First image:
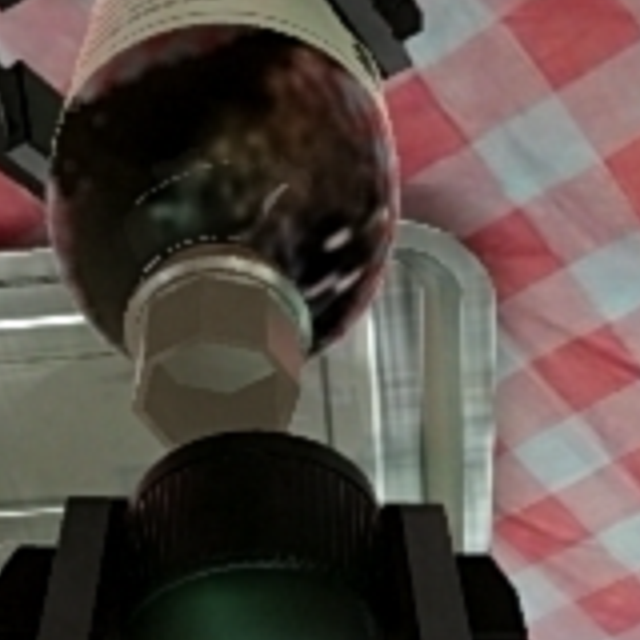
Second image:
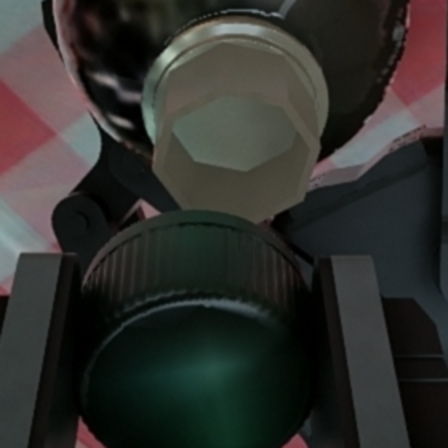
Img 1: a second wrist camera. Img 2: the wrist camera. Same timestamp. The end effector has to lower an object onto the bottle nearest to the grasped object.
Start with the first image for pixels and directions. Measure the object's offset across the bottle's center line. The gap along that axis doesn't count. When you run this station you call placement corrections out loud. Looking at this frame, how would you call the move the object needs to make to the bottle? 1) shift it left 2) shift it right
1
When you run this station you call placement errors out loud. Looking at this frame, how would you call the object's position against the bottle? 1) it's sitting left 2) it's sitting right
2
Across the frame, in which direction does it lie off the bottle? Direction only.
right
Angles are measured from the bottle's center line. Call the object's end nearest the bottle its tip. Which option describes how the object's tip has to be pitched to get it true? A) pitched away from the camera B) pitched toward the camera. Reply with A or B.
A
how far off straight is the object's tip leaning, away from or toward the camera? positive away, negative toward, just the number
-3.3°
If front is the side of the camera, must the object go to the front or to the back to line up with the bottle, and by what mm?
To the back, 6 mm.
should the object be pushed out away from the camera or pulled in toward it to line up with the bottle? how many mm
pushed out away from the camera, 6 mm
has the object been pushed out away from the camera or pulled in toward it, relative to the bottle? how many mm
pulled in toward the camera, 6 mm
